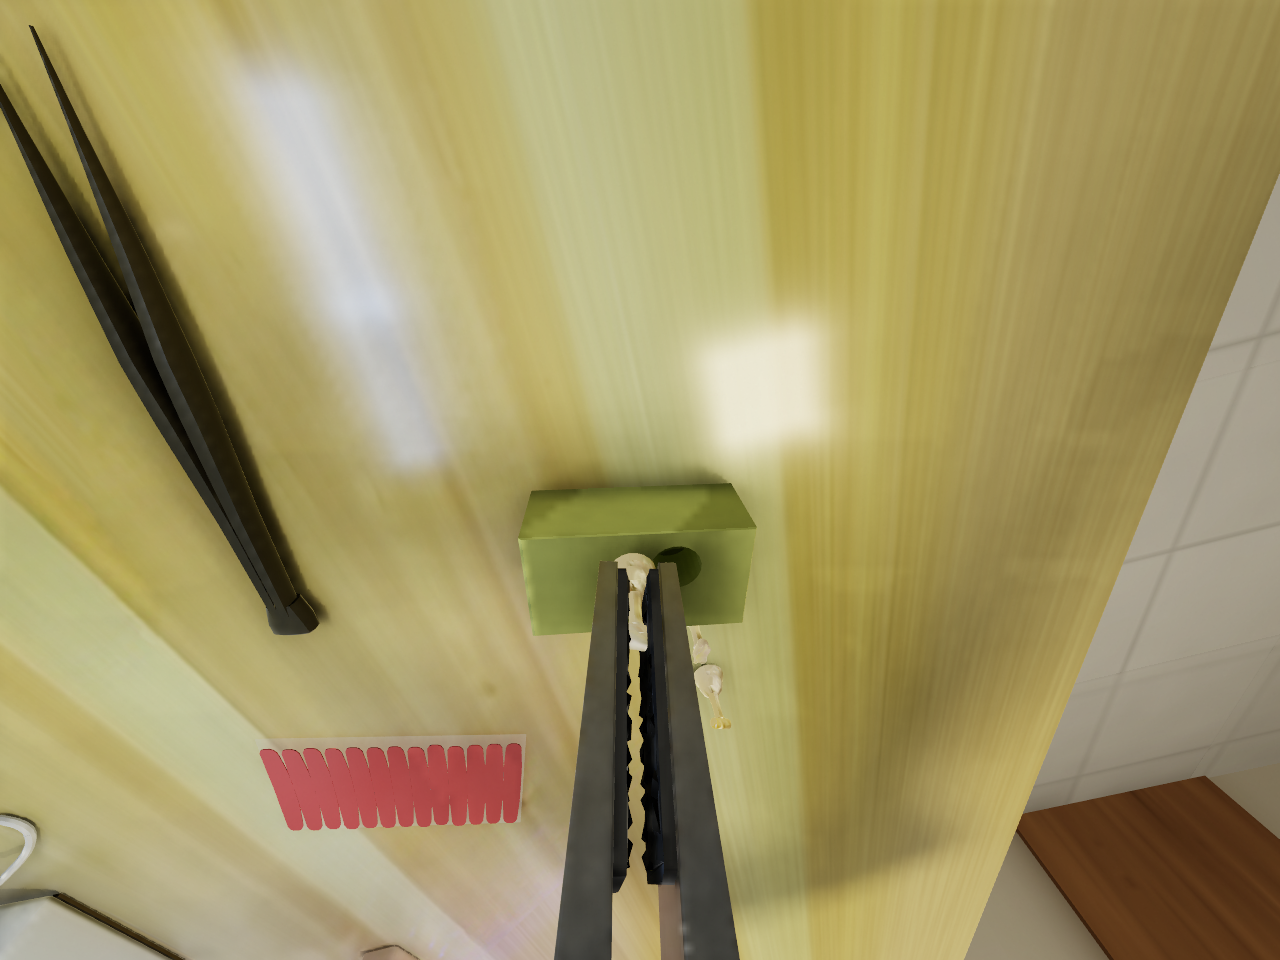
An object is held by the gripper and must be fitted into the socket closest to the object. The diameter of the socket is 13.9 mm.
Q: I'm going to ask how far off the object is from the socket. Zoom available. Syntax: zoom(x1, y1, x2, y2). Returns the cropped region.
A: zoom(500, 480, 750, 730)
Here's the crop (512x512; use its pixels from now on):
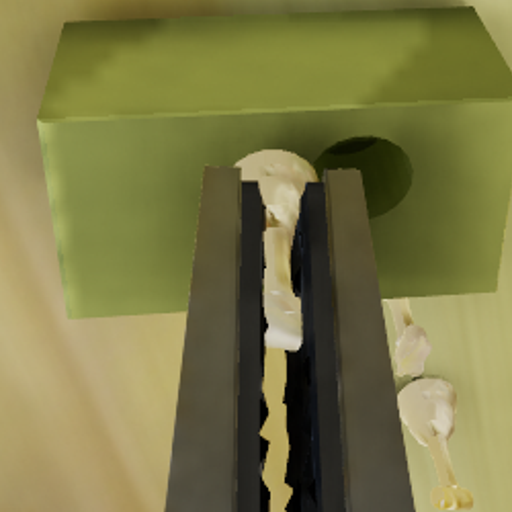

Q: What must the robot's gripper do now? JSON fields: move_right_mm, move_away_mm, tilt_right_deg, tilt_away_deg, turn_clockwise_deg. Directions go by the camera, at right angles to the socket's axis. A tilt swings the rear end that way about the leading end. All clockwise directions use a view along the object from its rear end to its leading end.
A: {"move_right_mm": 11.4, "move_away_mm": 4.5, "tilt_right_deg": 2, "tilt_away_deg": 2, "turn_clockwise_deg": 0}

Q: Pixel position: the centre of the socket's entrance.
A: (360, 179)

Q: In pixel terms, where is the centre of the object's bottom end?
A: (271, 189)

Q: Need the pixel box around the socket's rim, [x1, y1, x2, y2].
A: [307, 136, 412, 220]

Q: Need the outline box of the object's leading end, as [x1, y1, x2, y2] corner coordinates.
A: [223, 149, 319, 227]

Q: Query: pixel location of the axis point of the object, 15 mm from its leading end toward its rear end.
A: (277, 274)

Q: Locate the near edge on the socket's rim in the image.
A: (354, 136)

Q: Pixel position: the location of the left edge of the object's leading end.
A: (223, 197)

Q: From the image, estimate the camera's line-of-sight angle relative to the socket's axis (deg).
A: 40

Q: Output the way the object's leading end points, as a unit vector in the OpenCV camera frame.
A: [-0.05, -0.43, 0.90]

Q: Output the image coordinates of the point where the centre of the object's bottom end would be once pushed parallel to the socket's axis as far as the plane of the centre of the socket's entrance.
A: (269, 168)
